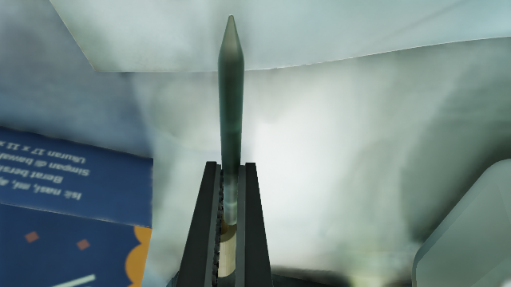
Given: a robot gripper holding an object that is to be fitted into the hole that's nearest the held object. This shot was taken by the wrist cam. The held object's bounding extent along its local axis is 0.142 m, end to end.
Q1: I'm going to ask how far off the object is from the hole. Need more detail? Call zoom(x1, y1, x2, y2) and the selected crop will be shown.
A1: zoom(180, 170, 280, 270)
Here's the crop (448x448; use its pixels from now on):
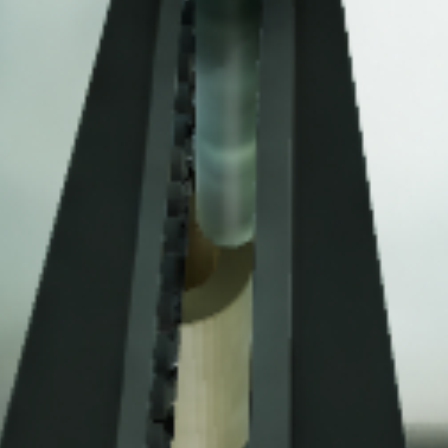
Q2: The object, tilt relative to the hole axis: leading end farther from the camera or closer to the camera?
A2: Farther
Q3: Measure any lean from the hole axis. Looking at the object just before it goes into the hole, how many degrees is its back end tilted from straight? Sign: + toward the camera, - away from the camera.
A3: +9.3°
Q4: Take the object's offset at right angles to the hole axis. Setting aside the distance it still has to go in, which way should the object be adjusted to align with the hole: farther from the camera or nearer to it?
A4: Nearer
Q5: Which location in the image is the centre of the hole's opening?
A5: (178,255)
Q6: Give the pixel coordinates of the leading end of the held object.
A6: (229,220)
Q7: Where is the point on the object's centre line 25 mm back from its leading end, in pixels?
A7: (229,139)
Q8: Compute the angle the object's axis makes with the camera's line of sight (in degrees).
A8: 21.8
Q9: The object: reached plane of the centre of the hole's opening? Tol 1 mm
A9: Yes
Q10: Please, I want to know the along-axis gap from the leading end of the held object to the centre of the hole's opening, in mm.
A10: 1
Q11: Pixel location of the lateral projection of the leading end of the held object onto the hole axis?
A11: (178,251)
